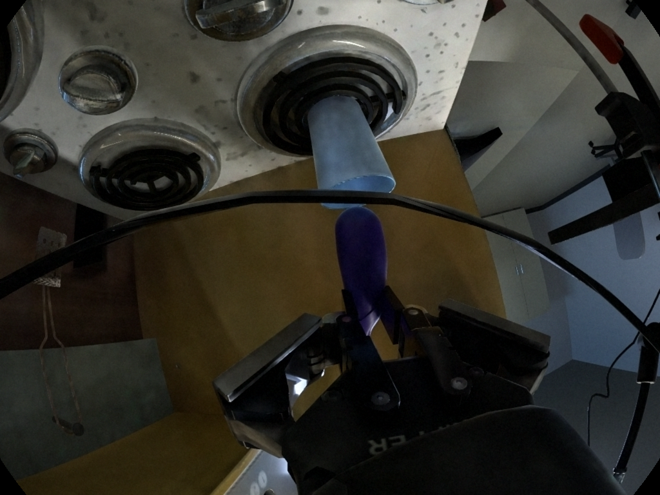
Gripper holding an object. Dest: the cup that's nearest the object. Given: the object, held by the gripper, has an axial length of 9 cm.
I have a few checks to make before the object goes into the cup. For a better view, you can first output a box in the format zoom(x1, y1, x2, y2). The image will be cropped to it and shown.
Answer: zoom(250, 140, 500, 390)
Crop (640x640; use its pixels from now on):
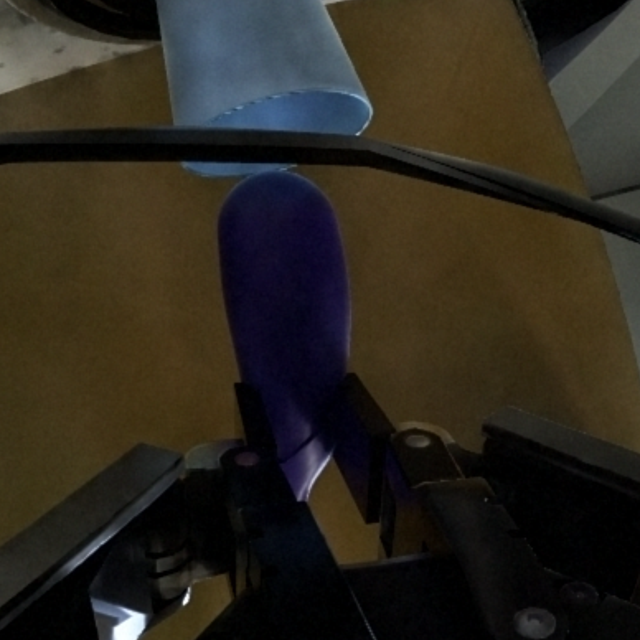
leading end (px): x=268, y=171
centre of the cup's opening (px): x=276, y=138
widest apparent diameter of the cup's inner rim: 191 px
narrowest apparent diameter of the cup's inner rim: 70 px
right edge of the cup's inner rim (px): x=369, y=114
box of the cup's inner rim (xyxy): [183, 92, 368, 176]
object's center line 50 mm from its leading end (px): x=293, y=370
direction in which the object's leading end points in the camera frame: [-0.12, -0.99, 0.03]
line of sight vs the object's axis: 81 deg
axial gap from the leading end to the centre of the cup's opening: 5 mm
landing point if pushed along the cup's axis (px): x=263, y=153

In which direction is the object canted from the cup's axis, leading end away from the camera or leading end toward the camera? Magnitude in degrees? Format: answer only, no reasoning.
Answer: toward, 9 deg

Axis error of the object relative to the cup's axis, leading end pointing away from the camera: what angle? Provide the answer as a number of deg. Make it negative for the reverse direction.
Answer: -9

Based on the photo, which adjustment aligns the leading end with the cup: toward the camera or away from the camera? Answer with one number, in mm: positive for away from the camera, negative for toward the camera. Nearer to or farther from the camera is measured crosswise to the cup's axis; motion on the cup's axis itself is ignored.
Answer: -8

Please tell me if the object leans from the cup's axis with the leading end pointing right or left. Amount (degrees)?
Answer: right, 7 deg

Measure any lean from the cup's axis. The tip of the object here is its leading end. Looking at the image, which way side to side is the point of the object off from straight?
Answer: Right
